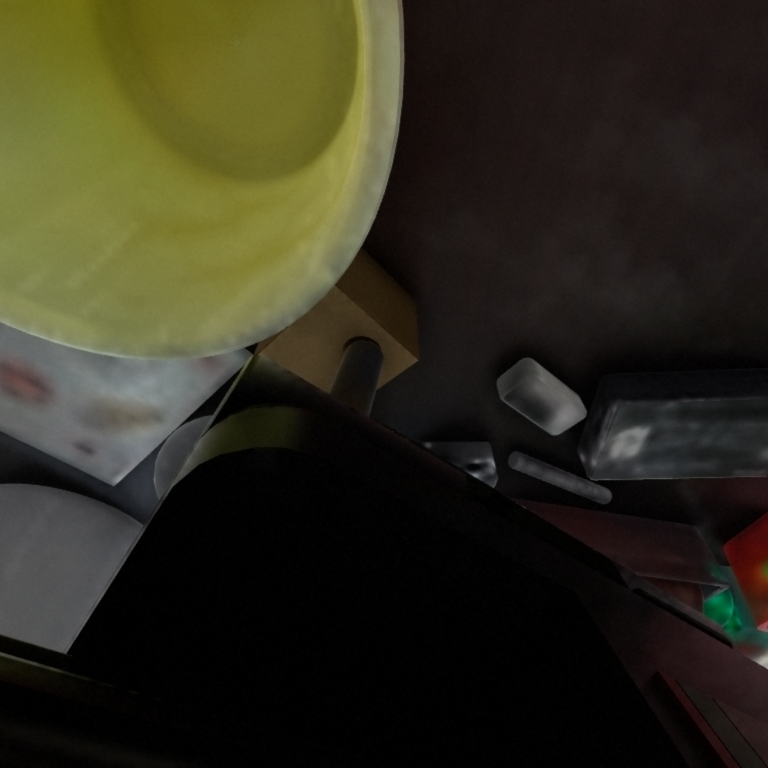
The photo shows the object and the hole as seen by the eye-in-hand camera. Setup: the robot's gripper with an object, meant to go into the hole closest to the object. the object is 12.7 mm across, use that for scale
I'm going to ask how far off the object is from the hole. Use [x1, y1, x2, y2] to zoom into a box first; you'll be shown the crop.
[280, 280, 430, 430]
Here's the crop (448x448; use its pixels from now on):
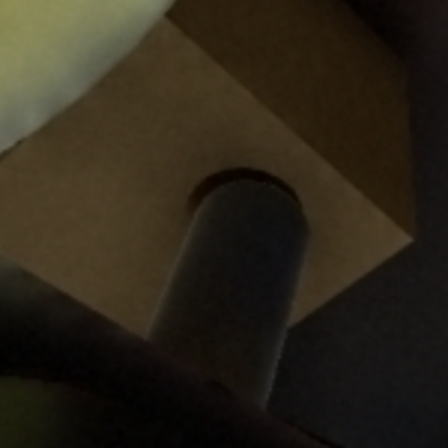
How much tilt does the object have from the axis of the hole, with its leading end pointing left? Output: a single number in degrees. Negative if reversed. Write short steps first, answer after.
Leading end at (254, 227)
20 mm back along its center line: (214, 344)
If it were straight, that would be at (242, 352)
The difference has a component of 28.7 px left
At about 10.39 px/mm, that's 28.7 / 10.39 = 2.8 mm
Its back end leans asin(2.8 / 20) = 8° that way, so its leading end points right
=> -8
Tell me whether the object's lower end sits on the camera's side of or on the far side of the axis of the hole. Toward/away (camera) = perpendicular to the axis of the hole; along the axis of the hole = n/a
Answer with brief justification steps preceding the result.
Leading end at (254, 227), hole at (244, 217)
Gap along the axis ≈ 7.6 mm
Pushed straight in, it lands at (257, 187)
Its miss has a component of 31.2 px towards the camera
Scale that way ≈ 7.11 px/mm
Offset = 31.2 / 7.11 = 4.4 mm
=> camera's side
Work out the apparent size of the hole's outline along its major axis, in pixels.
119 px
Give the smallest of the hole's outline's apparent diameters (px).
96 px
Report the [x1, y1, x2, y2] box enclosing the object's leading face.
[196, 178, 312, 275]
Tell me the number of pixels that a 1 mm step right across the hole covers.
8.7
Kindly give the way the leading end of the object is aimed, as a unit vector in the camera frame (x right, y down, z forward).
[0.16, -0.61, 0.77]
